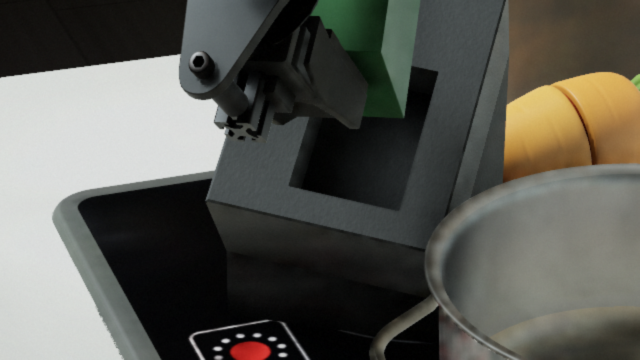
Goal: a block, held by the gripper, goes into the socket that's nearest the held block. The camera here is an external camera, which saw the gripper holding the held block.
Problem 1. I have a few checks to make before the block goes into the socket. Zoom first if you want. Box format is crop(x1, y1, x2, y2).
crop(180, 0, 490, 310)
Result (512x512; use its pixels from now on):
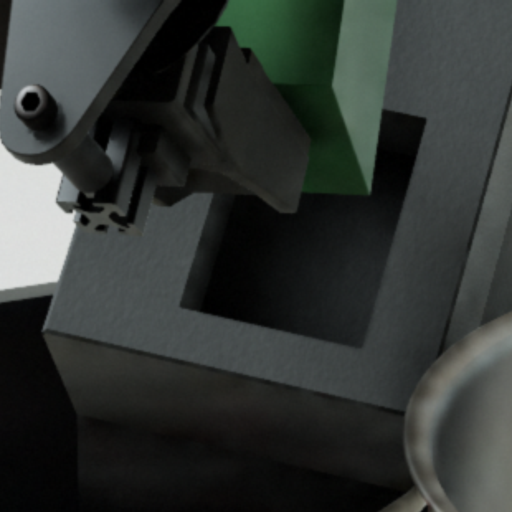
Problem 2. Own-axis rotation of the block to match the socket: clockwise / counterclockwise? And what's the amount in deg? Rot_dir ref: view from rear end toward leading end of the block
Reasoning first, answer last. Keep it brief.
Across its leading end, its midline runs from (222, 81) to (385, 88)
Matched to the socket, that would run from (225, 71) to (383, 98)
So it's rolled about 8° counterclockwise
=> Clockwise, 8°
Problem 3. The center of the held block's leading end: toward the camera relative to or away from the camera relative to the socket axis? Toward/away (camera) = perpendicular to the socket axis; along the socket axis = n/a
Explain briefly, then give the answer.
Leading end at (303, 84), socket at (304, 212)
Gap along the axis ≈ 25.3 mm
Pushed straight in, it lands at (315, 151)
Its miss has a component of 57.3 px away from the camera
Scale that way ≈ 5.53 px/mm
Offset = 57.3 / 5.53 = 10.4 mm
=> Away
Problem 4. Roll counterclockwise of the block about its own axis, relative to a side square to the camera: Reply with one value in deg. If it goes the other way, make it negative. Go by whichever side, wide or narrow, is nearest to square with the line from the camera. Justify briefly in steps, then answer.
Across its leading end, its midline runs from (222, 81) to (385, 88)
Square to the camera, that would run from (225, 113) to (381, 55)
So it's rolled about 26° clockwise
=> -26
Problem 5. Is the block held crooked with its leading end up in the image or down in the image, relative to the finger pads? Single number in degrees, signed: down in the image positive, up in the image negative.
0
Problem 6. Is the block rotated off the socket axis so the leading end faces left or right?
Right
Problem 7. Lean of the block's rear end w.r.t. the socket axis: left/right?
Left
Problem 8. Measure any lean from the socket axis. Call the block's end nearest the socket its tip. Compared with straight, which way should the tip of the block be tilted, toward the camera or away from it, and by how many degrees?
Away from the camera, 2°
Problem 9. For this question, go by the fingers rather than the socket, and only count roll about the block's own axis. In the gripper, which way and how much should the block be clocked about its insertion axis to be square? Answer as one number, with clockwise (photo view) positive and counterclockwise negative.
5°
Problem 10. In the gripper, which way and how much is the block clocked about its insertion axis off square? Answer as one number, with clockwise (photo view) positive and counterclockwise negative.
-5°
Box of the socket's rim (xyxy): [178, 80, 427, 349]
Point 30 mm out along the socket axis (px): (289, 135)
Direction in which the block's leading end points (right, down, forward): [0.19, 0.39, 0.90]
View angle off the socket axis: 24°
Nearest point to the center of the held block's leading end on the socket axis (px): (291, 147)
